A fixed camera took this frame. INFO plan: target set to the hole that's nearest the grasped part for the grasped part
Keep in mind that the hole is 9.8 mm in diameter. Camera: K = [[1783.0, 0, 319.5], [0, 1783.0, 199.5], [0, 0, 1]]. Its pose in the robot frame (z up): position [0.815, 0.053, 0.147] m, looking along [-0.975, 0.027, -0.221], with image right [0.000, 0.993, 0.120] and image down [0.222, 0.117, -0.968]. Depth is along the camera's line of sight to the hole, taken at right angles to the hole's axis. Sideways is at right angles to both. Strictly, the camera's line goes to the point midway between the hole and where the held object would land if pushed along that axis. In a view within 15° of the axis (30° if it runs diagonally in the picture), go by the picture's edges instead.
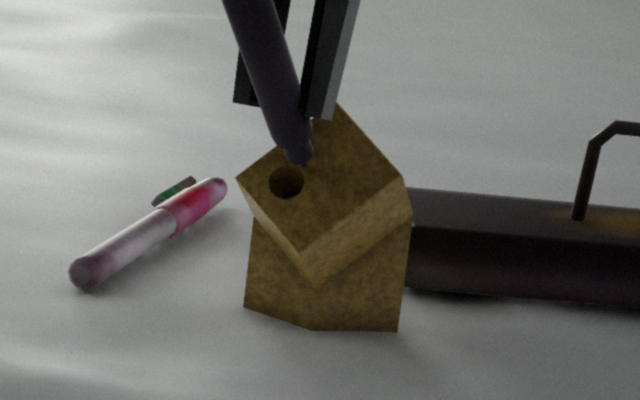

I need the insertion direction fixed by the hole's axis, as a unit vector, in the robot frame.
[-0.80, 0.23, -0.56]
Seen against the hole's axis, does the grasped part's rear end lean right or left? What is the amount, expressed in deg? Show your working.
Leading end at [303, 165]
50 mm back along its center line: [273, 76]
If it were straight, that would be at [270, 81]
The difference has a component of 4.9 px right
At about 4.06 px/mm, that's 4.9 / 4.06 = 1.2 mm
Its rear end leans asin(1.2 / 50) = 1° that way, so its leading end points left
=> right, 1°
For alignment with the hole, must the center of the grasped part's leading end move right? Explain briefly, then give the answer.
Leading end at [303, 165], hole at [286, 182]
Gap along the axis ≈ 1.0 mm
Pushed straight in, it lands at [304, 167]
Its miss has a component of 22.5 px right
Scale that way ≈ 3.68 px/mm
Offset = 22.5 / 3.68 = 6.1 mm
=> no
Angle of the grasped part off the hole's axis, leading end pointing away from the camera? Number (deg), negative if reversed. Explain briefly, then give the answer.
Leading end at [303, 165]
50 mm back along its center line: [273, 76]
If it were straight, that would be at [270, 81]
The difference has a component of 4.1 px away from the camera
At about 3.56 px/mm, that's 4.1 / 3.56 = 1.2 mm
Its rear end leans asin(1.2 / 50) = 1° that way, so its leading end points towards the camera
=> -1
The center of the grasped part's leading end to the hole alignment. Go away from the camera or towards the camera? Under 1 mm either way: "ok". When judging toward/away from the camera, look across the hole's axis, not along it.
towards
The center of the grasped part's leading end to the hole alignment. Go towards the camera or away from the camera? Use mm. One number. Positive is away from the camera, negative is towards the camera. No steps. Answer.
-2.1
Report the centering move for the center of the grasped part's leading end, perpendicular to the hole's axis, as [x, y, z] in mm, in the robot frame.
[1.8, -4.4, -4.4]
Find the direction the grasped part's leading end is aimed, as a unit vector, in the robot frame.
[-0.78, 0.21, -0.59]
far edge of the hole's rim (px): [280, 167]
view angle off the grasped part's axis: 28°
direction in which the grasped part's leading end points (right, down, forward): [0.14, 0.42, 0.90]
